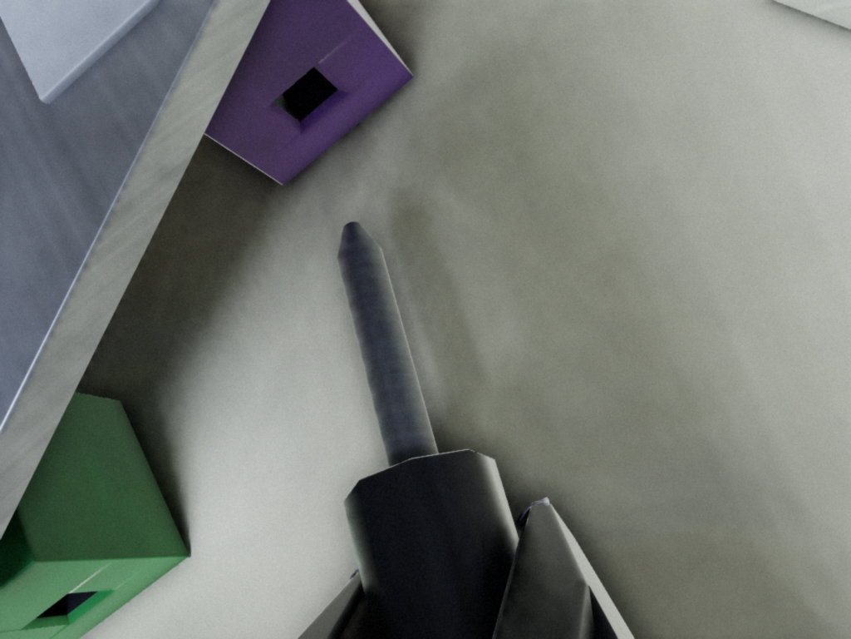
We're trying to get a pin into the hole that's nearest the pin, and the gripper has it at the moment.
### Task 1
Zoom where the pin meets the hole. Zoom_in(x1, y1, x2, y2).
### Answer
zoom_in(50, 20, 580, 550)
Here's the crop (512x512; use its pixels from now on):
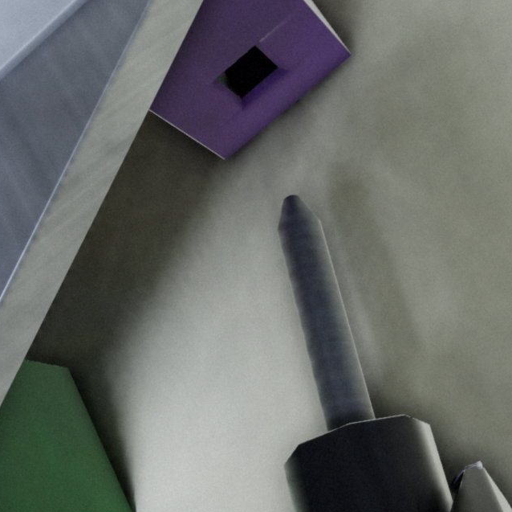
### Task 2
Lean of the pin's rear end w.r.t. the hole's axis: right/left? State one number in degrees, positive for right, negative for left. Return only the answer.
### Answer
-14
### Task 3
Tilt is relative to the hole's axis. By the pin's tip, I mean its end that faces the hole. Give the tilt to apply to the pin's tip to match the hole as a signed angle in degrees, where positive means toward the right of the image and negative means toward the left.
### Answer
-14°
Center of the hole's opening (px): [249, 75]
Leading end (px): [291, 197]
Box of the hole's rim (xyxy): [216, 47, 281, 102]
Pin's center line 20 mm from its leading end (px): [333, 357]
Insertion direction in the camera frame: [-0.49, -0.78, 0.39]
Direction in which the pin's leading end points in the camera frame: [-0.26, -0.88, 0.41]
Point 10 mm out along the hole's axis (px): [286, 133]
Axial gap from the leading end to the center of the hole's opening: 17.9 mm
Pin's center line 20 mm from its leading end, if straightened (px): [378, 338]
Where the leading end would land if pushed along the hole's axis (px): [224, 89]
